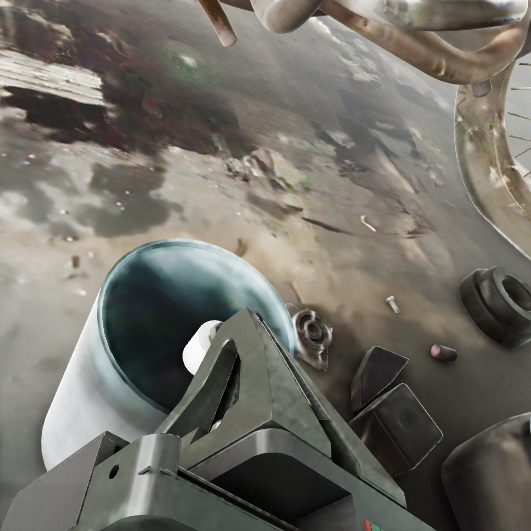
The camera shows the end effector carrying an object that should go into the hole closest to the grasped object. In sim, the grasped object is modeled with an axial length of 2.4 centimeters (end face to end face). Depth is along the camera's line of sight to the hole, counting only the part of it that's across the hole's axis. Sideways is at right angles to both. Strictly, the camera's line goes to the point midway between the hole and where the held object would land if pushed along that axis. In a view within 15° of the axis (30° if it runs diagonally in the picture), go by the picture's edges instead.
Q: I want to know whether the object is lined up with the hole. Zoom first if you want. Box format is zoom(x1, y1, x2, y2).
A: zoom(180, 290, 280, 390)
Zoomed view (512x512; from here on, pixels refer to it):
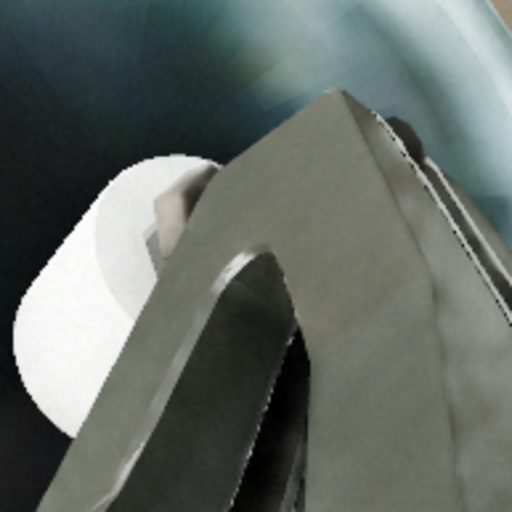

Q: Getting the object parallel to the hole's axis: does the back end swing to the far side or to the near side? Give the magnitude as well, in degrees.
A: 0 degrees

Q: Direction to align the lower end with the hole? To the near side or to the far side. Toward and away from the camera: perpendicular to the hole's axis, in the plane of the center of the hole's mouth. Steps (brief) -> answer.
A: Lower end at (192, 229), hole at (200, 254)
Gap along the axis ≈ 3.2 mm
Pushed straight in, it lands at (176, 248)
Its miss has a component of 10.8 px to the near side
Scale that way ≈ 10.02 px/mm
Offset = 10.8 / 10.02 = 1.1 mm
So: far side

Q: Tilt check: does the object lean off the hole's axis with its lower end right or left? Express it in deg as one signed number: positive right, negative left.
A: -19
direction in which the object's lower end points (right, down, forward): [-0.69, 0.34, 0.64]
